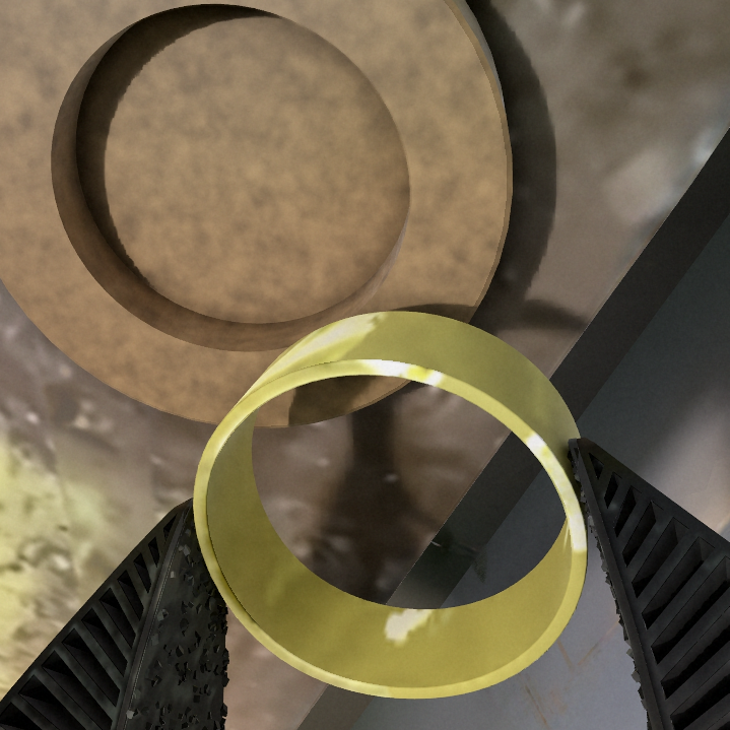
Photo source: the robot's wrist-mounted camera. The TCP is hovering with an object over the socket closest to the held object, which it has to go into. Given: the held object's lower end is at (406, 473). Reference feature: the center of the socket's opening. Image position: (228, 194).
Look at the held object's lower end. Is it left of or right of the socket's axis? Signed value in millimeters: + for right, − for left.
36.5

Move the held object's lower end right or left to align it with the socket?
left

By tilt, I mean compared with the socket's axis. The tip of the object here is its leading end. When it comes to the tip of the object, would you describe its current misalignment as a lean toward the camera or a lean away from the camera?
Away

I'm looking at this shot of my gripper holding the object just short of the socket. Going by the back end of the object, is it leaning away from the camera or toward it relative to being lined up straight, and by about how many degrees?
Toward the camera, 6°

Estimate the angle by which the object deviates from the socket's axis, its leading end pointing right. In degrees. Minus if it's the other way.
9

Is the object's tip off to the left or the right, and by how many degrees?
The right, 9°

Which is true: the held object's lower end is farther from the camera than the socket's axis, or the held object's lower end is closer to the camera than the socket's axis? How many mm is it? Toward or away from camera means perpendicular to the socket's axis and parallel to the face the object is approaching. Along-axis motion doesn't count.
farther, 28.1 mm

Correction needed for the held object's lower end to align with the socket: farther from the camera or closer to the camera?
closer

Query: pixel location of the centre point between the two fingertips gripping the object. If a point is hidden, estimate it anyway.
(387, 435)

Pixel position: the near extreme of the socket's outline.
(267, 7)

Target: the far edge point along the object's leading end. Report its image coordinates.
(355, 606)

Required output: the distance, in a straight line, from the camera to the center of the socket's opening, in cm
13.9 cm

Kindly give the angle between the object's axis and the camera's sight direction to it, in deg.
29°

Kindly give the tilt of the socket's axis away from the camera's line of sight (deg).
23°

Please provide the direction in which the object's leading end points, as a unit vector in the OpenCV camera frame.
[0.23, -0.37, 0.90]

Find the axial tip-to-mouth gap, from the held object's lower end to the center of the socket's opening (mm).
15.3 mm

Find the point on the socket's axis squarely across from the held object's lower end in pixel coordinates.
(203, 232)

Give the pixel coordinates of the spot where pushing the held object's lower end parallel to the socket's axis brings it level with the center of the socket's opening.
(410, 418)
